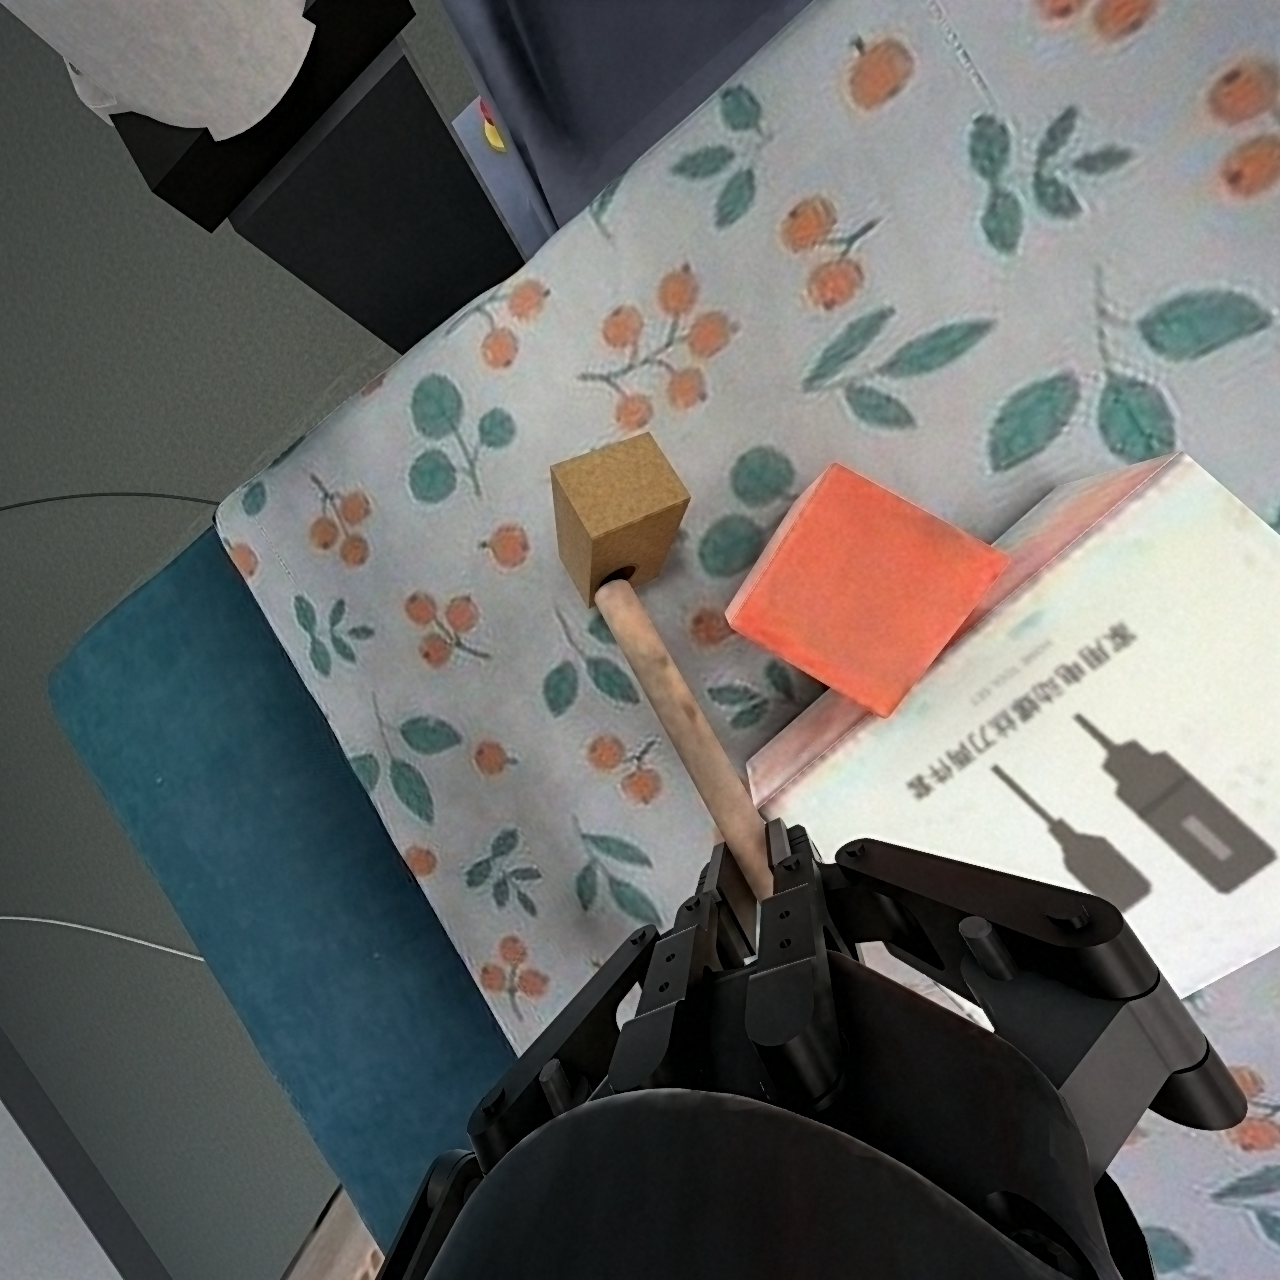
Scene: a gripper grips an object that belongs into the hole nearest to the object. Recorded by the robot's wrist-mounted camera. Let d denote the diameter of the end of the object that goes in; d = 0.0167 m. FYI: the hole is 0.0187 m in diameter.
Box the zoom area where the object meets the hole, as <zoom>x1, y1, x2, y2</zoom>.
<zoom>480, 480, 700, 700</zoom>
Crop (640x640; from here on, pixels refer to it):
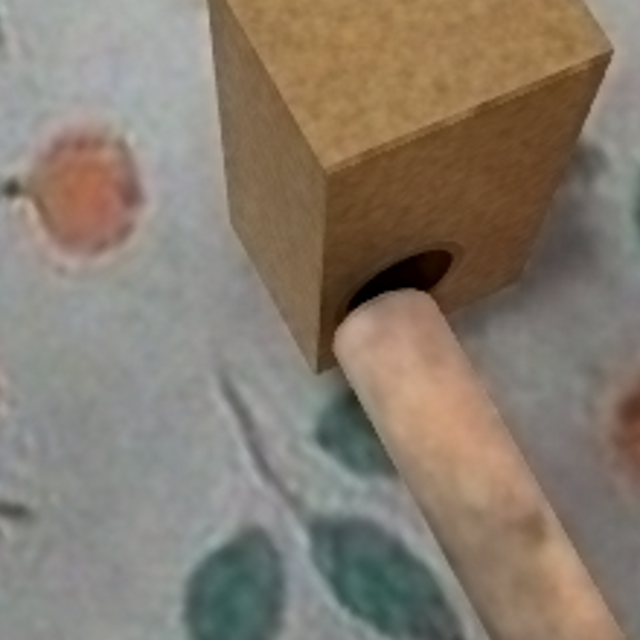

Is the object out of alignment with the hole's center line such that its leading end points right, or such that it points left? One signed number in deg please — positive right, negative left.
+1

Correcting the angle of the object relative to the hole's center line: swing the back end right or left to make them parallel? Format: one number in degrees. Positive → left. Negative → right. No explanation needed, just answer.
-1

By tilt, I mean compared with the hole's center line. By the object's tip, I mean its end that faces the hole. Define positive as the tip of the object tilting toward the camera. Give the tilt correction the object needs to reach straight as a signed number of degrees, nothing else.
-3

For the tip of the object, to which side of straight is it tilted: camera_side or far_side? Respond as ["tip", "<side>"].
["tip", "camera_side"]

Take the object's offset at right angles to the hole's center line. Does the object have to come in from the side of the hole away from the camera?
No

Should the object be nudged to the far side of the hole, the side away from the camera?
Yes

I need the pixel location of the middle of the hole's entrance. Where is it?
(400, 285)

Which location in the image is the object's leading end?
(371, 304)

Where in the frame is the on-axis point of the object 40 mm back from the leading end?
(502, 540)

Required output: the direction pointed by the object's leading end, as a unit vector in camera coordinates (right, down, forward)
[-0.48, -0.87, 0.15]

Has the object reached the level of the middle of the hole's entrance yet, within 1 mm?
no

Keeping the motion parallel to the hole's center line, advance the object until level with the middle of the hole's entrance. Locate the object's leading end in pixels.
(361, 285)

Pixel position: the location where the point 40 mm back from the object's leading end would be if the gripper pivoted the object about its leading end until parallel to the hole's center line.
(504, 538)
